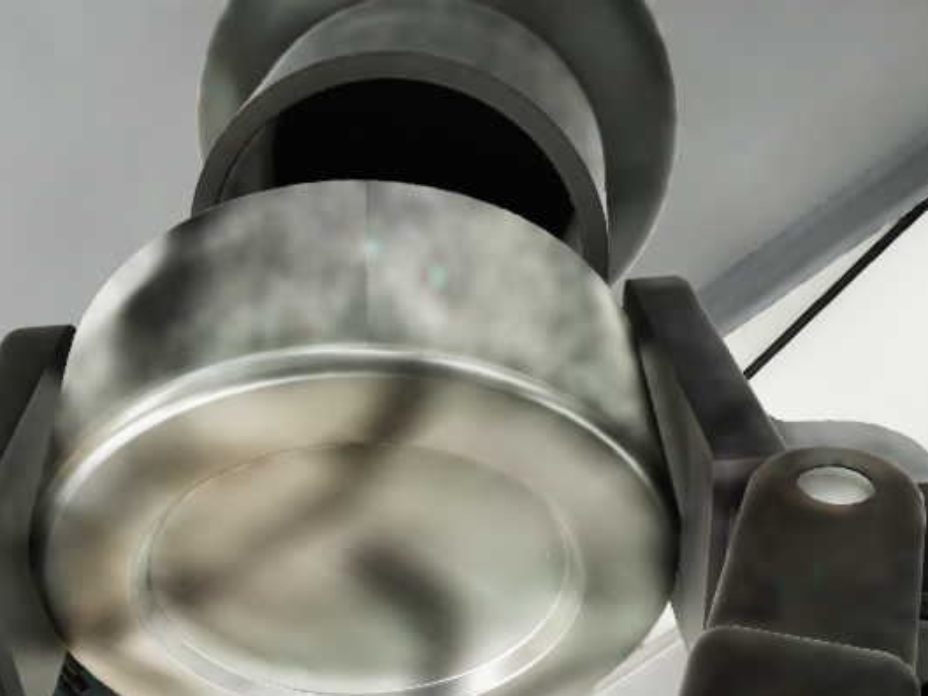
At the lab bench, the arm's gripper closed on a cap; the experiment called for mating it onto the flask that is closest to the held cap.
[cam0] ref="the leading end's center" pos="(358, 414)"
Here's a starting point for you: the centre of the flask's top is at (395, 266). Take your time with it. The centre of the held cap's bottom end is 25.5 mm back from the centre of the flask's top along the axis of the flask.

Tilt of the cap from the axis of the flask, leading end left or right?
left
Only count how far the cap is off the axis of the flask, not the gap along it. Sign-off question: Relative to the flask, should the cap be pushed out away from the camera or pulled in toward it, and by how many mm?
In toward the camera, 5 mm
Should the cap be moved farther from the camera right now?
No
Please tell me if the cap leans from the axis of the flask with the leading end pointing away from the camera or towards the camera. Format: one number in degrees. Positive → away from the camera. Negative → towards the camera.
-12
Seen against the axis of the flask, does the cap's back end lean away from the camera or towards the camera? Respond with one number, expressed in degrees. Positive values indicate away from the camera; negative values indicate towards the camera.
+12
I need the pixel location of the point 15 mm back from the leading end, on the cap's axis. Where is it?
(360, 529)
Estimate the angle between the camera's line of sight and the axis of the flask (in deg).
24
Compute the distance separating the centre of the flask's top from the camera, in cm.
14.4 cm
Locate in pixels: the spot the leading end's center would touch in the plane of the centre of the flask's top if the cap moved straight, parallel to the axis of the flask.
(389, 307)
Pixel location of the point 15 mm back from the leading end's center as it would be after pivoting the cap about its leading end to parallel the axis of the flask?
(334, 497)
